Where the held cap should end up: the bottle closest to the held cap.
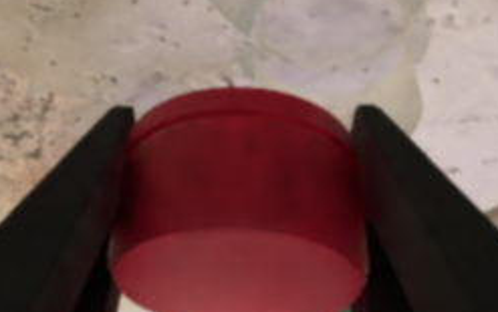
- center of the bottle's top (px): (337, 113)
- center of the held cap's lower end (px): (240, 157)
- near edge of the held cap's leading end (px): (230, 86)
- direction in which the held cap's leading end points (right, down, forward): [0.05, -0.70, 0.72]
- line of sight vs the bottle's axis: 50.0 deg
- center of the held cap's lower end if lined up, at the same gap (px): (342, 163)
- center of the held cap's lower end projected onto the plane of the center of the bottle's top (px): (242, 108)
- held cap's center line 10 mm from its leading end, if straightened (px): (237, 222)
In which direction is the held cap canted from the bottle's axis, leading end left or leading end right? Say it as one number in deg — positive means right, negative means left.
-0.4
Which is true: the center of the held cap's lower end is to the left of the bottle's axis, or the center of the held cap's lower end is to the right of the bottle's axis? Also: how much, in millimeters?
14.1 mm left
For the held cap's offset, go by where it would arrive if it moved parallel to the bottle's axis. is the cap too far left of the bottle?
yes
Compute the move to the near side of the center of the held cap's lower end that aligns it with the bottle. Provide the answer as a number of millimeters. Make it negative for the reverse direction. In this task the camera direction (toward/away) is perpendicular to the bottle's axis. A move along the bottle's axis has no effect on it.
-1.6
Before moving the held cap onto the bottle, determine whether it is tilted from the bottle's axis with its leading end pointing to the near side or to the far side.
near side
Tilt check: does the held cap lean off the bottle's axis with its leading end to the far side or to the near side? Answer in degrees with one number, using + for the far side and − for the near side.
-4.2
